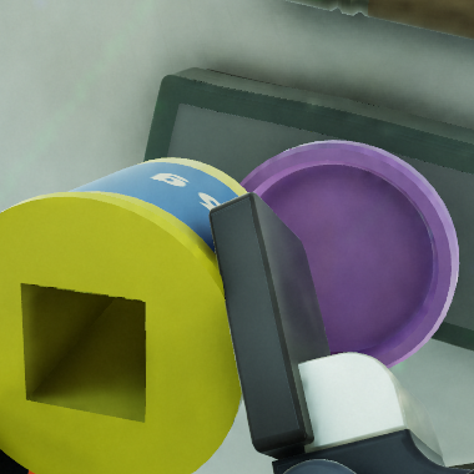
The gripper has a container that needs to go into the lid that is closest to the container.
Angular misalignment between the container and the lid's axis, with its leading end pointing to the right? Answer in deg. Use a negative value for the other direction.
-5
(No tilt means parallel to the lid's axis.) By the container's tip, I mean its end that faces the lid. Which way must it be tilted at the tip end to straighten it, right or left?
right
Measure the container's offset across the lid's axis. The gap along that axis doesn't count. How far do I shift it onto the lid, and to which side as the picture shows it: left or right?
24.9 mm to the right
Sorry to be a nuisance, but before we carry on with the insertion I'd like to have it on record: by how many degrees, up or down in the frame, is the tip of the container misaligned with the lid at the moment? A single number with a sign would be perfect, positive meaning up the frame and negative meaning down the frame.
+5°
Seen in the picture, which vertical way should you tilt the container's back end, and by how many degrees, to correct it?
Up, 5°
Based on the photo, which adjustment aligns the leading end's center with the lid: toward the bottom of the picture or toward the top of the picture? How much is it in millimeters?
6.7 mm down
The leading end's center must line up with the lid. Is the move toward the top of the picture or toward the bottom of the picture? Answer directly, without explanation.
Down
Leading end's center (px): (178, 250)
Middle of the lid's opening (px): (328, 266)
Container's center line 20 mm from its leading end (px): (147, 291)
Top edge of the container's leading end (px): (177, 155)
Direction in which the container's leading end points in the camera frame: [0.32, -0.32, 0.89]
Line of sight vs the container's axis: 26 degrees
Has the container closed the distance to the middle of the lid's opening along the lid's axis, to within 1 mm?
No
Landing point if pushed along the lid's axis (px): (215, 222)
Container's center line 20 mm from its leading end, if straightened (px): (138, 281)
